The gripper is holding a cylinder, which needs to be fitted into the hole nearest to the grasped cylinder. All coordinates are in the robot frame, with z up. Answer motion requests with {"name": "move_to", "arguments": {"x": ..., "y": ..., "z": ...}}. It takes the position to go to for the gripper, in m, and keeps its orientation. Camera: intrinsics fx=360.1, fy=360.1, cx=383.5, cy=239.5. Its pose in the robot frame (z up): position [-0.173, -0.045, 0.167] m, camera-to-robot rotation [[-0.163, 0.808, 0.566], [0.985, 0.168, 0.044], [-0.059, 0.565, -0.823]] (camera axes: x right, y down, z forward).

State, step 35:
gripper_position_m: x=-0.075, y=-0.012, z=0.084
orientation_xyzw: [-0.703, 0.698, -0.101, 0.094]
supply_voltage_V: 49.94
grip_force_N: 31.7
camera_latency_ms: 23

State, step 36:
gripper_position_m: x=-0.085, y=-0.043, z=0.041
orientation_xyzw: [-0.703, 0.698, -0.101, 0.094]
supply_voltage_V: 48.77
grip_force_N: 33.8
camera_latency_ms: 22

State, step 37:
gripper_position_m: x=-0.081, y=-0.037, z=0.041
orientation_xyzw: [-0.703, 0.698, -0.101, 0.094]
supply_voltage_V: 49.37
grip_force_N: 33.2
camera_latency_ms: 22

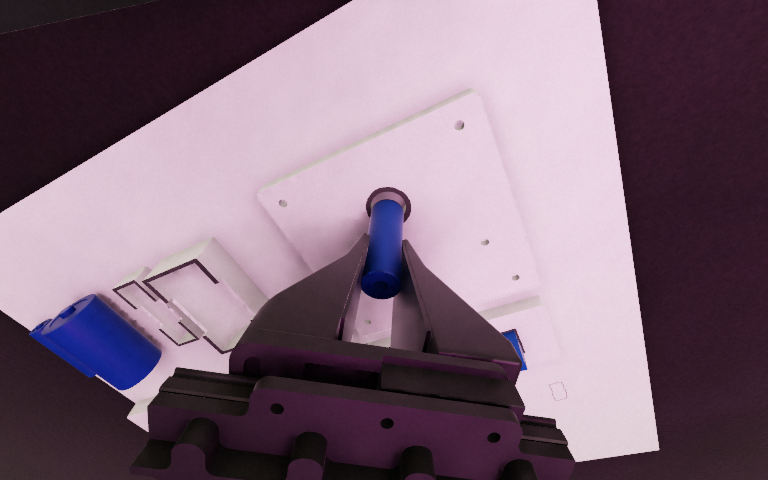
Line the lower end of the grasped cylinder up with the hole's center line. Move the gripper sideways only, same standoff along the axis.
{"name": "move_to", "arguments": {"x": -0.083, "y": -0.037, "z": 0.041}}
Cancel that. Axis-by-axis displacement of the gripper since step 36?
x=0.004, y=0.006, z=0.000
